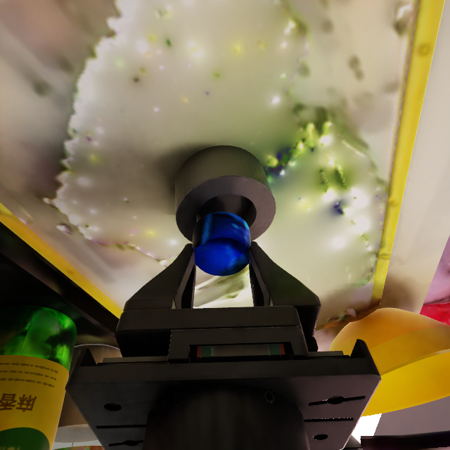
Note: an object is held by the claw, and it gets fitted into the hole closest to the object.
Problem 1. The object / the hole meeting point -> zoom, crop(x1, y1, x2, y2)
crop(160, 160, 300, 300)
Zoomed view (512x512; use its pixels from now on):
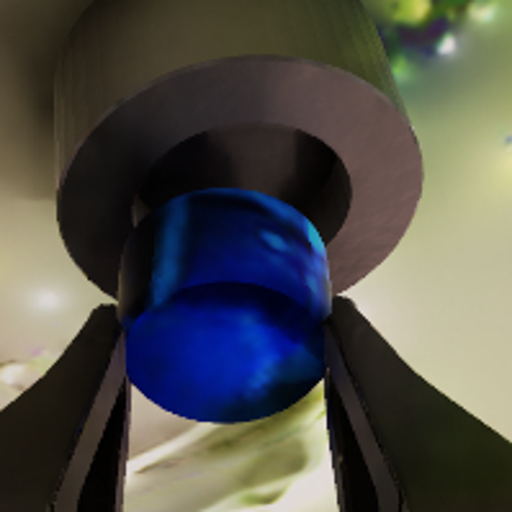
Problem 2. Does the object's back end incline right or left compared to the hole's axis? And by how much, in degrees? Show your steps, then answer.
Leading end at [224, 270]
20 mm back along its center line: [225, 350]
If it were straight, that would be at [238, 357]
The difference has a component of 11.2 px left
At about 6.03 px/mm, that's 11.2 / 6.03 = 1.9 mm
Its back end leans asin(1.9 / 20) = 5° that way, so its leading end points right
Final answer: 5° left
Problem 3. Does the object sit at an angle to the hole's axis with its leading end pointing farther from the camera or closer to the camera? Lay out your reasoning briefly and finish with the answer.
Leading end at [224, 270]
20 mm back along its center line: [225, 350]
If it were straight, that would be at [238, 357]
The difference has a component of 8.5 px closer to the camera
At about 3.74 px/mm, that's 8.5 / 3.74 = 2.3 mm
Its back end leans asin(2.3 / 20) = 7° that way, so its leading end points farther from the camera
Final answer: Farther
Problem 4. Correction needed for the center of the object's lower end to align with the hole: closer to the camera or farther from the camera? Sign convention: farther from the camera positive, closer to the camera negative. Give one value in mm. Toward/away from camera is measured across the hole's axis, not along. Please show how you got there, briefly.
Leading end at [224, 270], hole at [243, 208]
Gap along the axis ≈ 5.7 mm
Pushed straight in, it lands at [220, 247]
Its miss has a component of 34.8 px farther from the camera
Scale that way ≈ 3.9 px/mm
Offset = 34.8 / 3.9 = 8.9 mm
Final answer: -8.9
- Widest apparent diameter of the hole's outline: 221 px
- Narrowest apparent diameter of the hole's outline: 157 px
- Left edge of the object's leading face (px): [122, 281]
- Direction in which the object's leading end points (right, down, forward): [-0.02, -0.64, 0.77]
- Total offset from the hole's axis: 10.3 mm
